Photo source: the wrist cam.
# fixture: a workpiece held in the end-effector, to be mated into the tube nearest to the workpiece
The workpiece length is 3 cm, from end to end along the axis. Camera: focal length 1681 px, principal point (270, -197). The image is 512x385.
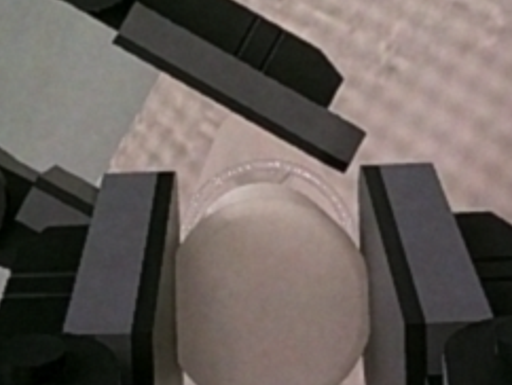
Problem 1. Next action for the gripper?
It's lined up and straight, so guide it straight in.
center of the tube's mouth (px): (267, 251)
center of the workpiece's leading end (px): (264, 258)
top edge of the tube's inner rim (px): (267, 170)
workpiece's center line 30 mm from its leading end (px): (268, 306)
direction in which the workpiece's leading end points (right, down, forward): [-0.02, 0.12, 0.99]
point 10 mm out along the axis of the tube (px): (268, 263)
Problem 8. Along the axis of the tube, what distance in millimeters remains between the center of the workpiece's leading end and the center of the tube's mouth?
Hard to tell from nearly end-on: roughly 0 to 17 mm. A side view would settle it.
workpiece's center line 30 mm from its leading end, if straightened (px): (266, 299)
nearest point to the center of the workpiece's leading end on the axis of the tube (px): (267, 258)
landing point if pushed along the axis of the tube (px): (263, 252)
